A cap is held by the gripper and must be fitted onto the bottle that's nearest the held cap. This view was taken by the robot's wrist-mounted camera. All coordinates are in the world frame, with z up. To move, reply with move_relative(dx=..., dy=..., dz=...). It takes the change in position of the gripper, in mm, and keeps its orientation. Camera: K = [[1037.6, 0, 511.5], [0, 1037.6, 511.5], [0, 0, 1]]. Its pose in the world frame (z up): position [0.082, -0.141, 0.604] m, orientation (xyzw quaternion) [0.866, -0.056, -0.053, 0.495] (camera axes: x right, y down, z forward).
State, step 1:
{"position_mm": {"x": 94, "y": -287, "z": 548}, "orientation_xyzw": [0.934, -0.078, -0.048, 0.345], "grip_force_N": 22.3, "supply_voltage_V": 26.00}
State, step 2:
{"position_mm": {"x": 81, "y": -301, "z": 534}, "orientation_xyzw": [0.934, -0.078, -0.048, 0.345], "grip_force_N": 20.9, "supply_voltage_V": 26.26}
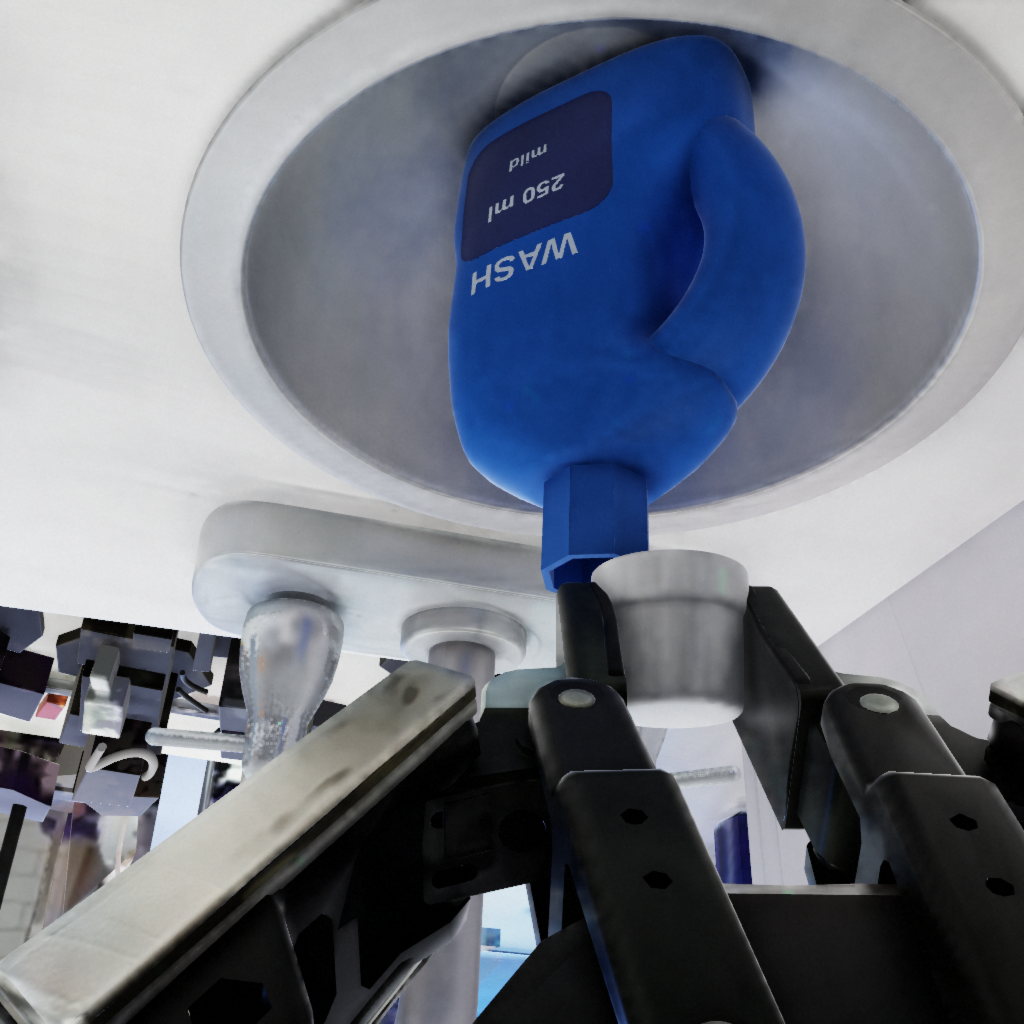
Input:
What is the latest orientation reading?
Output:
[0.934, -0.078, -0.048, 0.345]

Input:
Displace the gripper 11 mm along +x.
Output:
move_relative(dx=11, dy=0, dz=0)

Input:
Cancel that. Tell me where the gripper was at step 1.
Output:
{"x": 94, "y": -287, "z": 548}

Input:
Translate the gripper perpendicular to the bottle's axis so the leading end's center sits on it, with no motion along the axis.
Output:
move_relative(dx=-13, dy=-12, dz=0)
